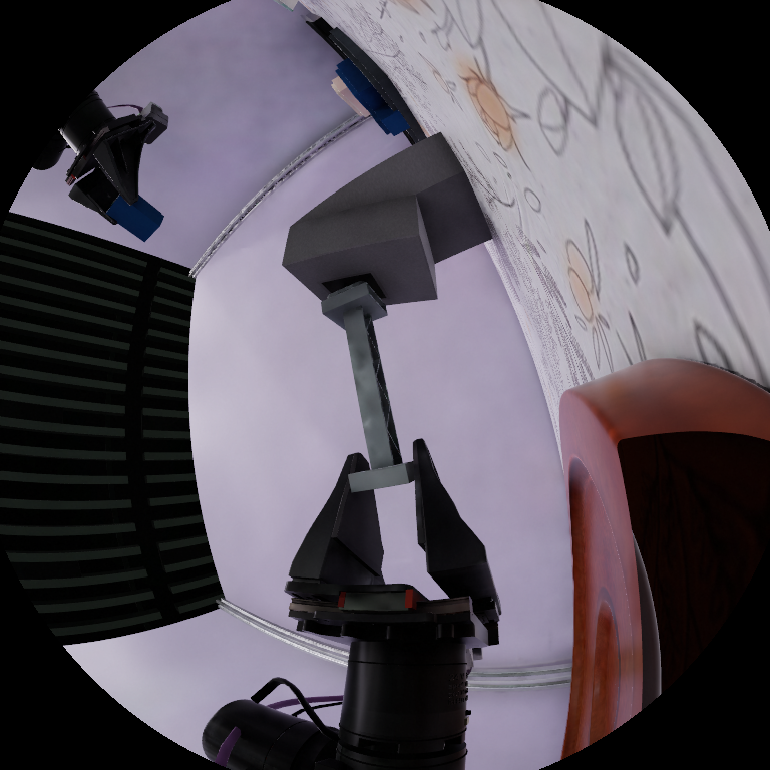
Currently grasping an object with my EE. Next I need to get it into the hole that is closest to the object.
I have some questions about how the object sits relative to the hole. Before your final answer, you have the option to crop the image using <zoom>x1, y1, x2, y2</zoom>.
<zoom>210, 200, 450, 440</zoom>
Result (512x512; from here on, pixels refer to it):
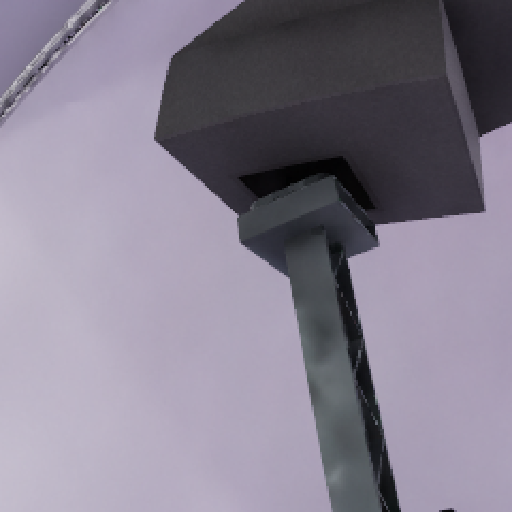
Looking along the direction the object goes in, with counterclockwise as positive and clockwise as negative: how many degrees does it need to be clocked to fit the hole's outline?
-4°
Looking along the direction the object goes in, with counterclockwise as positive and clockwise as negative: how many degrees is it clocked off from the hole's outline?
4°
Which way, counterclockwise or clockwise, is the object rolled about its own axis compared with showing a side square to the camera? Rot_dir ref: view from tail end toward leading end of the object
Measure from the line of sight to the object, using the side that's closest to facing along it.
Counterclockwise
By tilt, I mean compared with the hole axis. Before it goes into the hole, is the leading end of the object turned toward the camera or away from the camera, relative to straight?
away
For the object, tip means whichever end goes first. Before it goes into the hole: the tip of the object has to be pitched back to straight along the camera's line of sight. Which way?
Toward the lens
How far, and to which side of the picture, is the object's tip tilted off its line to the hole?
11° to the left
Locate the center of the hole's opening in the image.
(309, 192)
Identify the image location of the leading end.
(305, 206)
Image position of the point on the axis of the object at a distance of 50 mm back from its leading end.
(333, 355)
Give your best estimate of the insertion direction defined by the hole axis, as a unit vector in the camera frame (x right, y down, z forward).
[0.00, -0.98, 0.19]
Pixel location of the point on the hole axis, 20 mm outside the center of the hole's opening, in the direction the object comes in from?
(307, 250)
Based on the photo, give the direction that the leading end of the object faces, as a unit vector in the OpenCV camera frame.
[-0.20, -0.94, 0.27]
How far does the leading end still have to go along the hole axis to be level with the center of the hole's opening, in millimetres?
5 mm
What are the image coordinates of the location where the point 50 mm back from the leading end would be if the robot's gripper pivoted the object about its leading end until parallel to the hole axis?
(300, 363)
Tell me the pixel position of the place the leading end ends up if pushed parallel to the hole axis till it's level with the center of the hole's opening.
(306, 192)
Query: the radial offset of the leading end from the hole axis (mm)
1 mm
